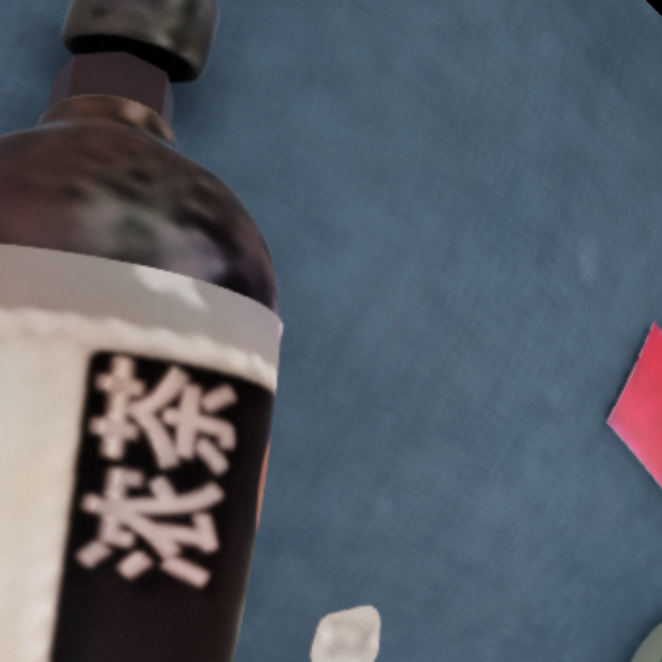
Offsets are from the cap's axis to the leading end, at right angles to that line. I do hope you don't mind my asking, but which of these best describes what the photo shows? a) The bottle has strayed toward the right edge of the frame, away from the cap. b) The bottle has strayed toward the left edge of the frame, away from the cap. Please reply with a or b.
b

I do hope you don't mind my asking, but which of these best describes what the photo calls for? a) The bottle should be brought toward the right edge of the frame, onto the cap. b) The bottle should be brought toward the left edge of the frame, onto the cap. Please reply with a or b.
a

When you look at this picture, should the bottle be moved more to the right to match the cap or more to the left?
right

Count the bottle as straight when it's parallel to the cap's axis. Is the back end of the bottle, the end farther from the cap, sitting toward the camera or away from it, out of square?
Toward the camera

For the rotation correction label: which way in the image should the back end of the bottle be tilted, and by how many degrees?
Left, 5°
